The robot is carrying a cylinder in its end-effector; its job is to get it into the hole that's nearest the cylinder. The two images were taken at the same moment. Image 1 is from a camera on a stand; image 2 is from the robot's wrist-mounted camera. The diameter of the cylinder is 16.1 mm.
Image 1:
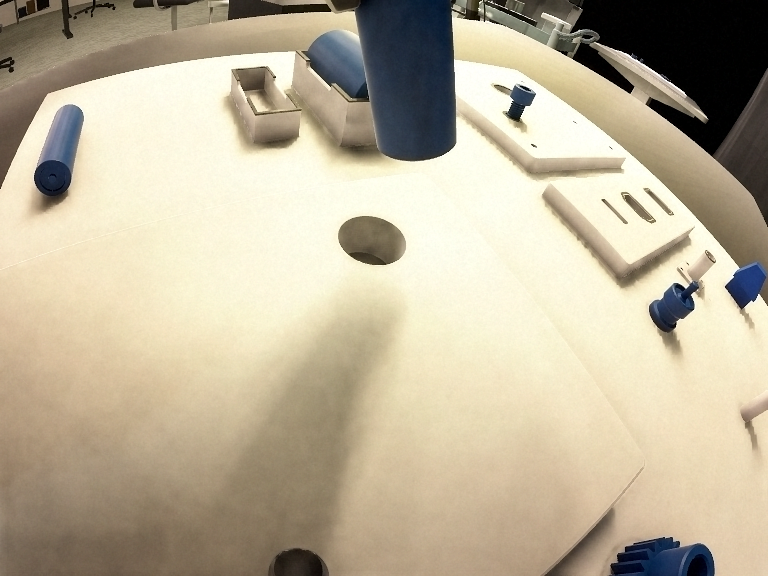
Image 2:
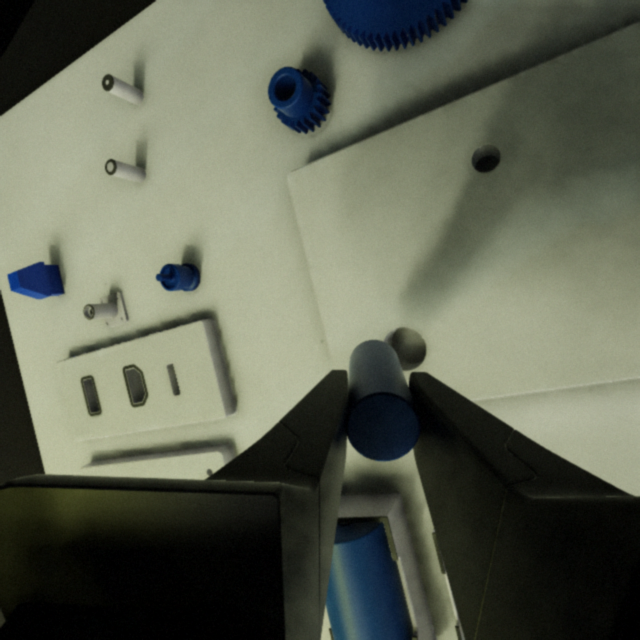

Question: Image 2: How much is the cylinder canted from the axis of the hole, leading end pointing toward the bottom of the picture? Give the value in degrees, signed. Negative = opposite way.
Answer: -5
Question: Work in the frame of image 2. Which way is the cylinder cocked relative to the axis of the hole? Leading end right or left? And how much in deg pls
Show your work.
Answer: Leading end at (373,363)
30 mm back along its center line: (378,396)
If it were straight, that would be at (341,384)
The difference has a component of 35.5 px right
At about 3.64 px/mm, that's 35.5 / 3.64 = 9.8 mm
Its back end leans asin(9.8 / 30) = 19° that way, so its leading end points left
Answer: 19 deg left
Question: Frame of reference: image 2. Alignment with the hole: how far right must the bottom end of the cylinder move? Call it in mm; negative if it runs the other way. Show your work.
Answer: Leading end at (373,363), hole at (404,348)
Gap along the axis ≈ 27.0 mm
Pushed straight in, it lands at (393,350)
Its miss has a component of 10.2 px left
Scale that way ≈ 2.57 px/mm
Offset = 10.2 / 2.57 = 4.0 mm
Answer: 4.0
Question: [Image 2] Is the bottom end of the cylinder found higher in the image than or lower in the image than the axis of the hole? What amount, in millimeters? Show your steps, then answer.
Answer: Leading end at (373,363), hole at (404,348)
Gap along the axis ≈ 27.0 mm
Pushed straight in, it lands at (393,350)
Its miss has a component of 1.9 px toward the bottom of the picture
Scale that way ≈ 2.55 px/mm
Offset = 1.9 / 2.55 = 0.7 mm
Answer: 0.7 mm lower
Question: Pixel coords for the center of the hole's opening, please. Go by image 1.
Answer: (372,238)
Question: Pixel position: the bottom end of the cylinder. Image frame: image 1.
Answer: (416,142)
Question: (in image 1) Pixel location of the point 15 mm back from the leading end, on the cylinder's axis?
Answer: (410,73)
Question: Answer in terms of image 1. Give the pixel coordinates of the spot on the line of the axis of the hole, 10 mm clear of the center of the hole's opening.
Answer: (381,207)
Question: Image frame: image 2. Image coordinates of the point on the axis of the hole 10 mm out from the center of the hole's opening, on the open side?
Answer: (397,353)
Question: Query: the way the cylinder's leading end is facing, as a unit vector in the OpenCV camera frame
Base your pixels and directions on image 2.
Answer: [0.08, -0.19, 0.98]
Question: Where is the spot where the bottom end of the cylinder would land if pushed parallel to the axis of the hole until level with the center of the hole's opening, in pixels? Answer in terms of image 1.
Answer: (387,236)
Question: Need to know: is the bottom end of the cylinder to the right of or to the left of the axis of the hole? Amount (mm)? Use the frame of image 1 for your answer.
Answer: 3.3 mm right
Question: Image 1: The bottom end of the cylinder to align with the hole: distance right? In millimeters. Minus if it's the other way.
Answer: -3.3
